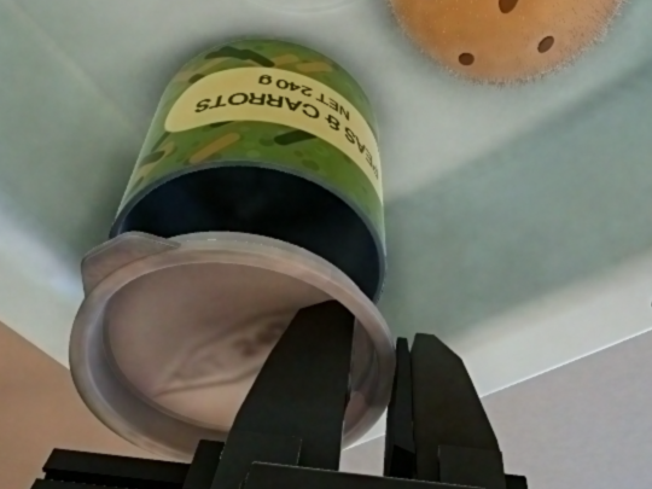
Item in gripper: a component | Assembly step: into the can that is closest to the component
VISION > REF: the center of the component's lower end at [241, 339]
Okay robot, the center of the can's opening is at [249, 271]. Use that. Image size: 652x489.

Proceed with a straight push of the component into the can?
Yes. It's lined up and straight, so guide it straight in.
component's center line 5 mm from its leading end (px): [237, 357]
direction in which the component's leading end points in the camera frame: [-0.04, -0.58, 0.82]
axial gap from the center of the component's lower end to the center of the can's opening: 20.4 mm
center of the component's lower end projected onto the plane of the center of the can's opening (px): [251, 271]
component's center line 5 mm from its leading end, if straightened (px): [238, 358]
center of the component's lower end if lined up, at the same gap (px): [239, 339]
